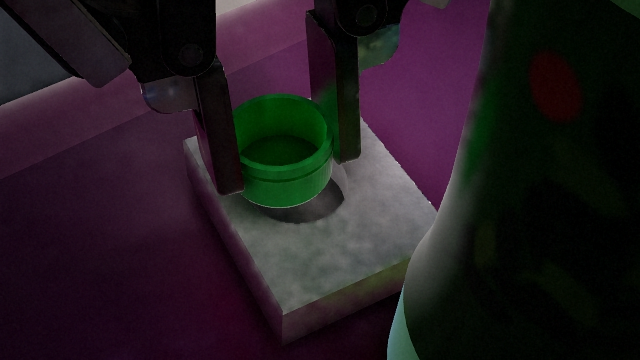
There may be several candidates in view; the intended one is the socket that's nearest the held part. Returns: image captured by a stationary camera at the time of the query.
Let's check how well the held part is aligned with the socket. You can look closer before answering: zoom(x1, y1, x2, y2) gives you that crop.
zoom(180, 90, 400, 310)
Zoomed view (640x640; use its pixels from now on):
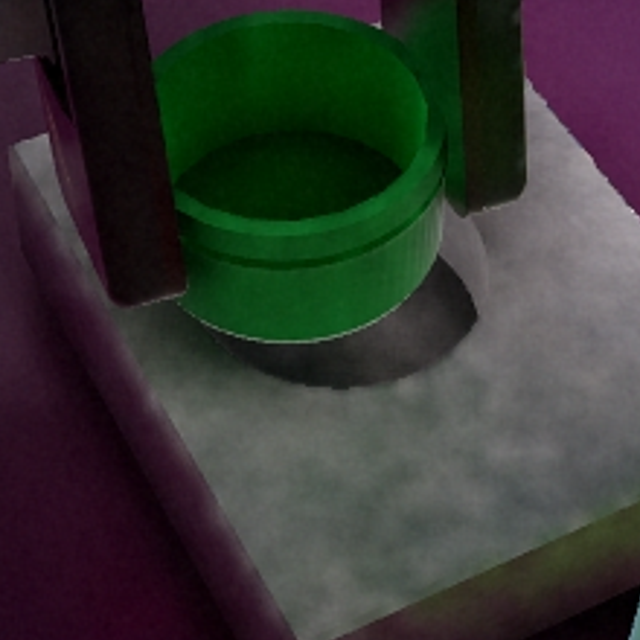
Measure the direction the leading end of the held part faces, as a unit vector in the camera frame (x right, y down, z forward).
[0.00, 0.66, 0.75]
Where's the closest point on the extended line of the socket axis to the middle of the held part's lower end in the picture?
(337, 247)
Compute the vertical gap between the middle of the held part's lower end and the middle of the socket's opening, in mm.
2.9
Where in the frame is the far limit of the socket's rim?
(339, 155)
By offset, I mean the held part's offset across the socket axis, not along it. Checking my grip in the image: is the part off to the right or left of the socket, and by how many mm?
Left, 4.4 mm
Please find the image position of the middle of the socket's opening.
(336, 266)
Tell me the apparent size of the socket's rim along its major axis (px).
304
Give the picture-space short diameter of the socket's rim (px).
232
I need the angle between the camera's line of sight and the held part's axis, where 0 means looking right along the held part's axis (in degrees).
42
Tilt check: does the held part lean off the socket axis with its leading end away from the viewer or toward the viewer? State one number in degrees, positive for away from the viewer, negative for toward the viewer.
-1
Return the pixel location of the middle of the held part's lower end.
(293, 237)
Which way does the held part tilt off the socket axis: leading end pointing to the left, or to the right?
Right
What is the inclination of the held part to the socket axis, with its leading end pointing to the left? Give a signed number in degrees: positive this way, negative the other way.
-3
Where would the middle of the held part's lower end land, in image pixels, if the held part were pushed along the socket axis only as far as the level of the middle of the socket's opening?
(292, 256)
